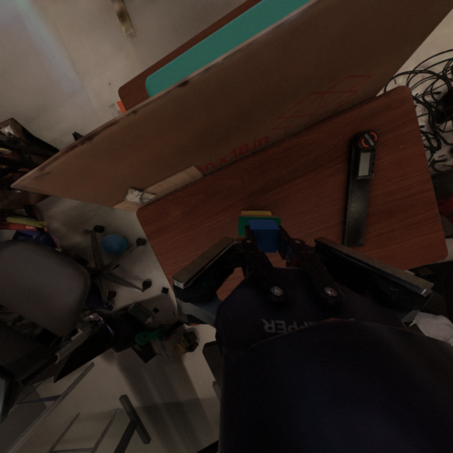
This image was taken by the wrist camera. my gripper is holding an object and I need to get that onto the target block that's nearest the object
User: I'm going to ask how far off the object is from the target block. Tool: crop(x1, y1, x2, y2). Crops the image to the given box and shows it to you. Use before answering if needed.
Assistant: crop(210, 160, 310, 260)
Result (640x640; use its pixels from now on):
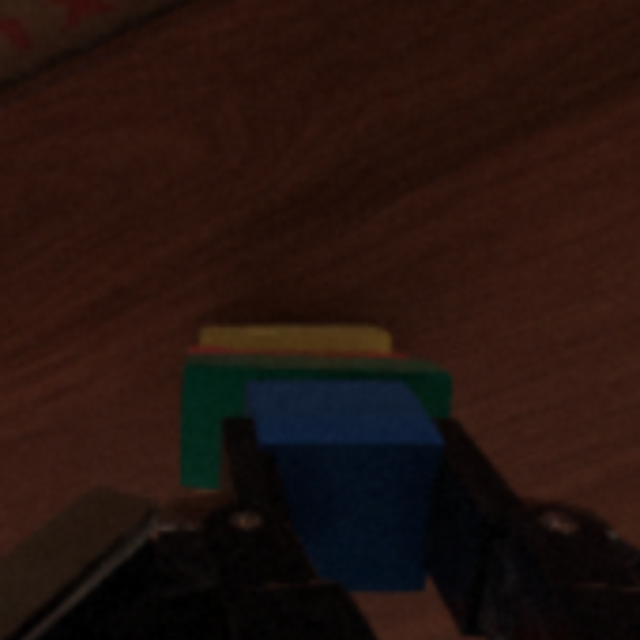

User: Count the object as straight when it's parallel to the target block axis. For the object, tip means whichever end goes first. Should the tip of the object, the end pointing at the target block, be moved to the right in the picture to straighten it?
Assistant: Yes

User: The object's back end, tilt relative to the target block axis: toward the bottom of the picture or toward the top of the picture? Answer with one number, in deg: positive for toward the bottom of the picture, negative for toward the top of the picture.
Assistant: 14

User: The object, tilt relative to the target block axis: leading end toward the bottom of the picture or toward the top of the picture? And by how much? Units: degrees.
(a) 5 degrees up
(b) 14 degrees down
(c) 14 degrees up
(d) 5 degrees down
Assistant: c

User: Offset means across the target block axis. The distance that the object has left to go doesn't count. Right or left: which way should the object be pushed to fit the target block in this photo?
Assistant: It should be pushed to the right.

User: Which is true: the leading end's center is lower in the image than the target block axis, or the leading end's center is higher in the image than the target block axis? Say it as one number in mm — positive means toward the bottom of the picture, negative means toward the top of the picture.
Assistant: -1.6

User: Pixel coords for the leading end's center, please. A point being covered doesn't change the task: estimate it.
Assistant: (319, 448)

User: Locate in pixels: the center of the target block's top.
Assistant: (312, 431)

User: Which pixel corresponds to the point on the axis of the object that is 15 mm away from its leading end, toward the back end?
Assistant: (332, 483)

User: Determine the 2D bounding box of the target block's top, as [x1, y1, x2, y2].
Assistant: [178, 364, 455, 500]

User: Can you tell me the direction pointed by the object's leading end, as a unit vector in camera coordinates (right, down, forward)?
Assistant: [0.05, -0.40, 0.91]

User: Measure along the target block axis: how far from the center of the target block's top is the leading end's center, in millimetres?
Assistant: Can't tell exactly from nearly end-on: roughly 14 to 36 mm. A look from the side would help.

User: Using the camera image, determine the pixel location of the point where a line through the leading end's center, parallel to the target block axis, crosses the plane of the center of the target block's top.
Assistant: (306, 424)

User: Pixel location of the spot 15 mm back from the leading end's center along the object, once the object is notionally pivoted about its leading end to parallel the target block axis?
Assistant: (327, 464)
